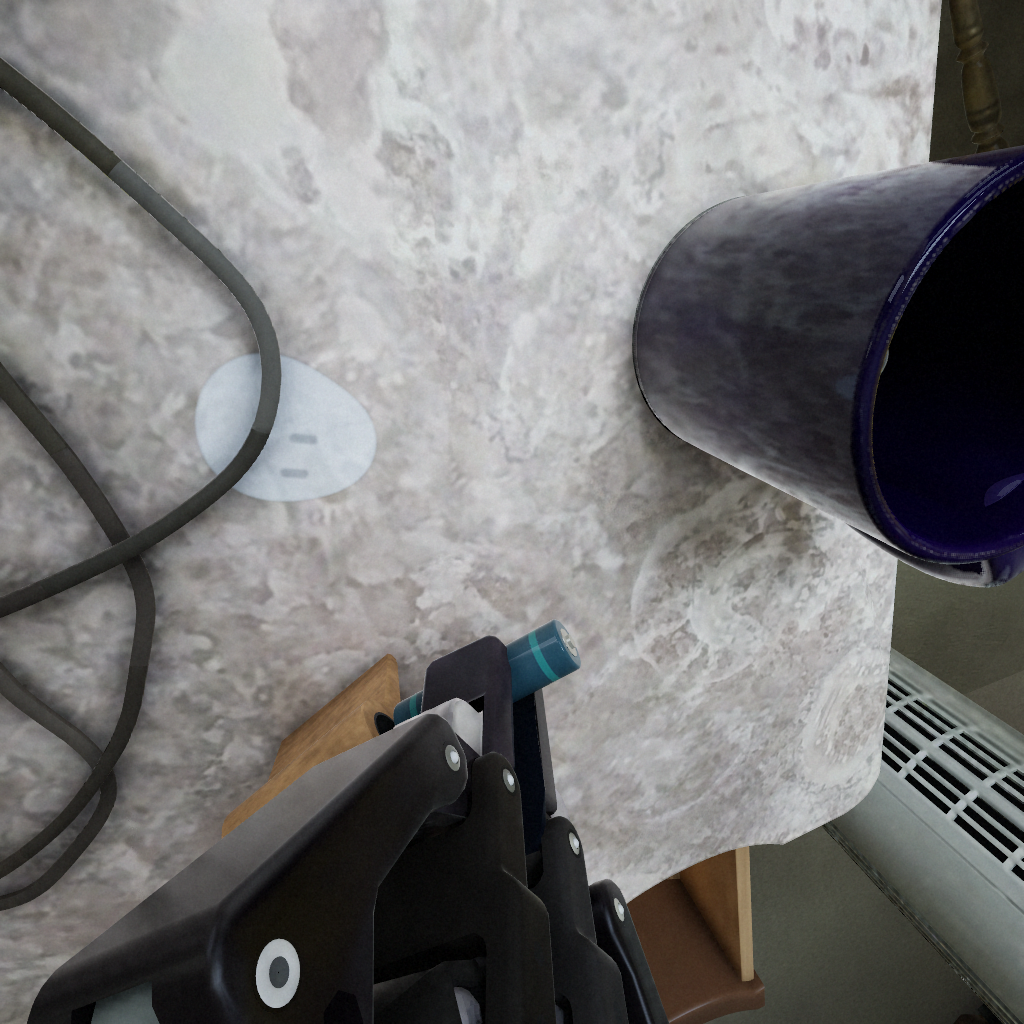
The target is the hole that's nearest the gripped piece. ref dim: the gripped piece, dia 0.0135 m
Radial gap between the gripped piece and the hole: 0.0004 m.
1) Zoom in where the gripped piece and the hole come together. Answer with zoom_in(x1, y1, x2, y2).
zoom_in(320, 580, 610, 870)
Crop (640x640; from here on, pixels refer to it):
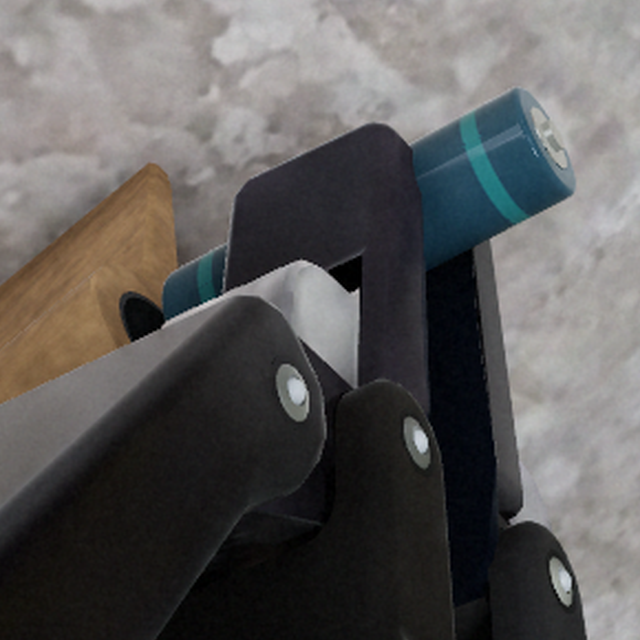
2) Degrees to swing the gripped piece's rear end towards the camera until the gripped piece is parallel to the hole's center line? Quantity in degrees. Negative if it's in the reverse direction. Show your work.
If it were straight, the gripped piece would be seen about 71° from end-on
It's seen about 62° from end-on
Its rear end leans 71 - 62 = 9° closer to the camera, so its leading end points farther from the camera
Answer: -9
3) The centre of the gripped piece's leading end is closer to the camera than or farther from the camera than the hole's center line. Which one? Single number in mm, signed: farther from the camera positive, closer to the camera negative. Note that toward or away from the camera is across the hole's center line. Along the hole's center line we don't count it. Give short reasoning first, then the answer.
Leading end at [191, 327], hole at [163, 346]
Gap along the axis ≈ 5.1 mm
Pushed straight in, it lands at [159, 354]
Its miss has a component of 8.5 px closer to the camera
Scale that way ≈ 3.08 px/mm
Offset = 8.5 / 3.08 = 2.8 mm
Answer: -2.8
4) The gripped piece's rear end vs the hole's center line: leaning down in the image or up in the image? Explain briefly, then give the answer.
Leading end at [191, 327]
50 mm back along its center line: [553, 135]
If it were straight, that would be at [514, 60]
The difference has a component of 80.7 px down in the image
At about 8.78 px/mm, that's 80.7 / 8.78 = 9.2 mm
Its rear end leans asin(9.2 / 50) = 11° that way, so its leading end points up in the image
Answer: down
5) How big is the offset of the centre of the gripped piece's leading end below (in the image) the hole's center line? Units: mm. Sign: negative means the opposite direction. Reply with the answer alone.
0.4
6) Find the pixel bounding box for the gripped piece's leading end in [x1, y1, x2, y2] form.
[156, 273, 225, 382]
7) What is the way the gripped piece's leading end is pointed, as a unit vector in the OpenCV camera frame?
[-0.84, 0.50, 0.20]
